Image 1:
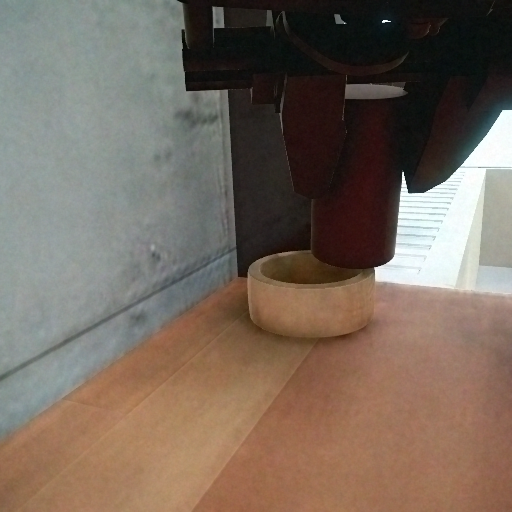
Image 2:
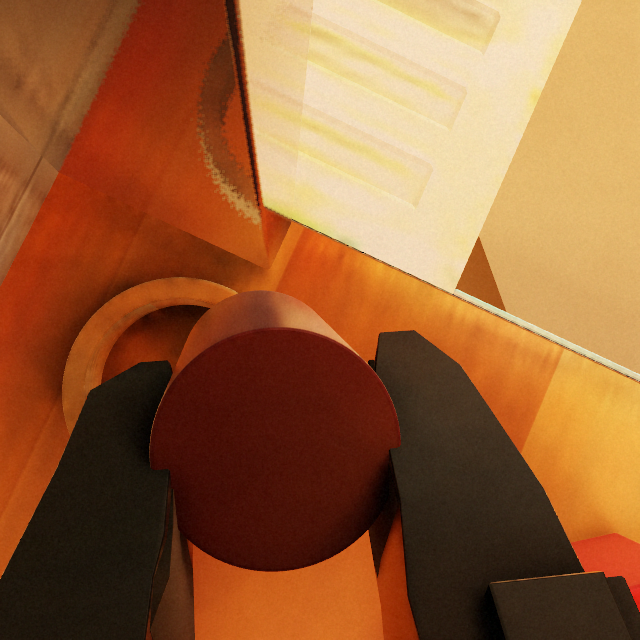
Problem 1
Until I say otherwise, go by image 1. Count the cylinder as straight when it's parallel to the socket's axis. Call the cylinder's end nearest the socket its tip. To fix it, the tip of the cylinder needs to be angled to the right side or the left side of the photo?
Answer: It needs to be angled to the right side.

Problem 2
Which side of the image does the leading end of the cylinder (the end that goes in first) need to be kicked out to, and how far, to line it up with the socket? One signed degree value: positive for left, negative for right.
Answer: -2°

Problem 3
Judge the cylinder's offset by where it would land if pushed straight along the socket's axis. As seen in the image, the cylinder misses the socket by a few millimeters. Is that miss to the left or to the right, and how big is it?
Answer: To the right, 13.4 mm

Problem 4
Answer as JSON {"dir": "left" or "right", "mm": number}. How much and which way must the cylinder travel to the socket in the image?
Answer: {"dir": "left", "mm": 13.4}

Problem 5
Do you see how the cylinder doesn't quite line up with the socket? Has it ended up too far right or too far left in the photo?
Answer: It's ended up too far right.

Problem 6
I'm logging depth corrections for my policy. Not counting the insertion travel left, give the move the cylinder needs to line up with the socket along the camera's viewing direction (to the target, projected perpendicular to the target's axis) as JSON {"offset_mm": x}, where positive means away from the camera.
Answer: {"offset_mm": -6.1}

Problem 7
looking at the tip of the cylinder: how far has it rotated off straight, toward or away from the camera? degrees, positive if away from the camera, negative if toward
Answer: +9°
